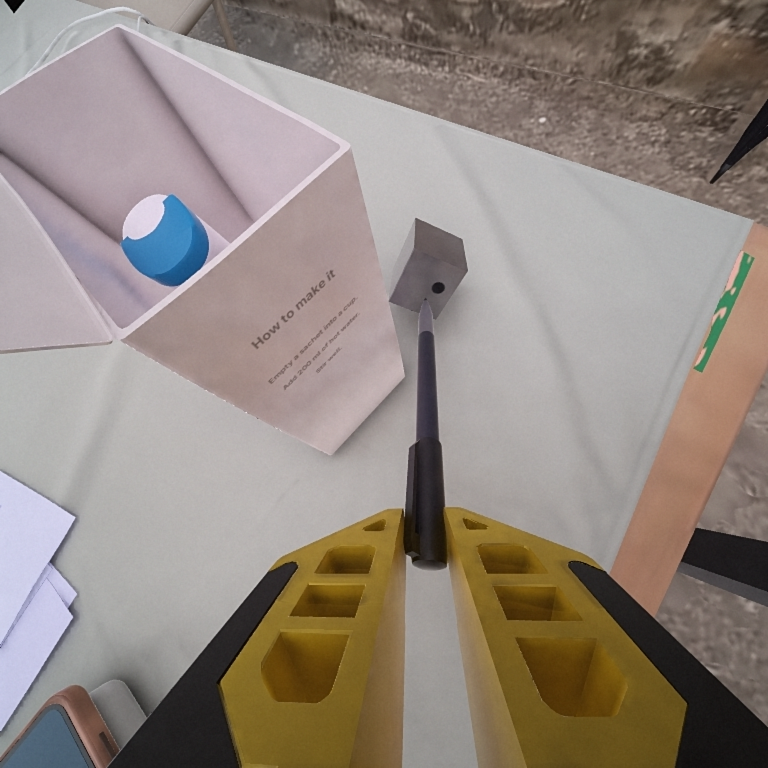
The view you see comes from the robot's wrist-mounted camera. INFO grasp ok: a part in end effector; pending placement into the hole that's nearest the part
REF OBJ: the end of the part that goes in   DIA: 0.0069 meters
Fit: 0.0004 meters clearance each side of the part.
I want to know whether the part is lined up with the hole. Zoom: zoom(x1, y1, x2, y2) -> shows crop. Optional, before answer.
zoom(380, 260, 480, 360)
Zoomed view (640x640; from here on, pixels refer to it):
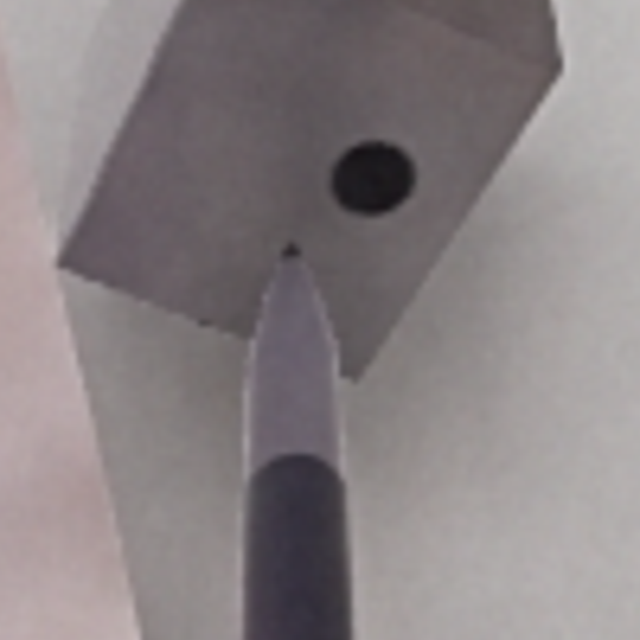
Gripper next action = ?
Tilt the part's back end 5° farther from the camera, pivoting on its leading end. Shift the part 7.9 mm right and 5.8 mm closer to the camera. Then push it straight in.
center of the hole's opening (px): x=372, y=179
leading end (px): x=291, y=245
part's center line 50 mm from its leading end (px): x=293, y=560
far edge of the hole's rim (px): x=372, y=215
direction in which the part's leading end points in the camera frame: [0.09, -0.70, 0.71]
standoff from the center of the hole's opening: 1.2 mm
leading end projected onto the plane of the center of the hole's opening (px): x=291, y=238
